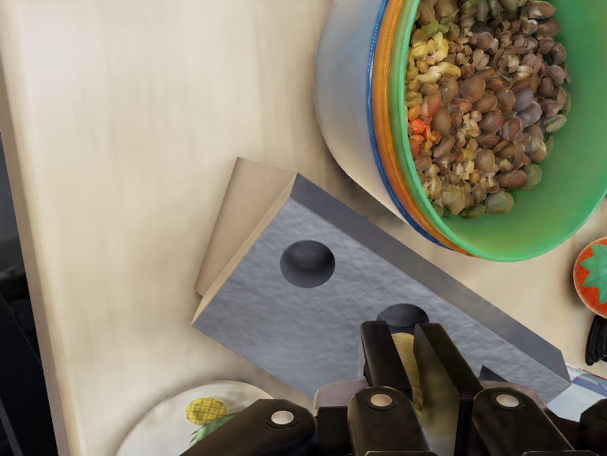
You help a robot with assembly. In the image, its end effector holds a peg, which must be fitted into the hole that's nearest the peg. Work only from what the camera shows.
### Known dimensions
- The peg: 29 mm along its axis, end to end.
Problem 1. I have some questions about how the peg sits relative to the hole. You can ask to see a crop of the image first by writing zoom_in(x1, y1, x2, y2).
zoom_in(310, 200, 480, 370)
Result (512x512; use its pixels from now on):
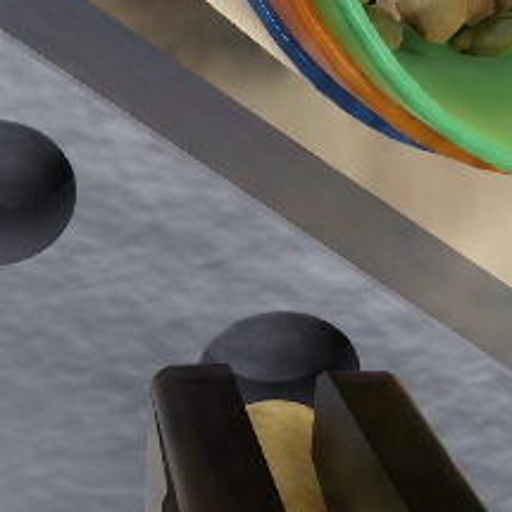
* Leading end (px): [265, 454]
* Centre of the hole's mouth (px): [277, 379]
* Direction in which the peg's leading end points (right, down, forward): [0.07, -0.47, 0.88]
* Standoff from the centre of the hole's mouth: 22.1 mm
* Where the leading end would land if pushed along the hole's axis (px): [266, 309]
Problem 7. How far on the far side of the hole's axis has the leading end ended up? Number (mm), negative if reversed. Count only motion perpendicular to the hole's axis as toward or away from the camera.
-8.6
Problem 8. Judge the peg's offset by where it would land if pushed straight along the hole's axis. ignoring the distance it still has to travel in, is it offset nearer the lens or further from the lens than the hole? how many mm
nearer the lens, 8.6 mm
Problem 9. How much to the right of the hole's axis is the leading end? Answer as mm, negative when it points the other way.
-1.1
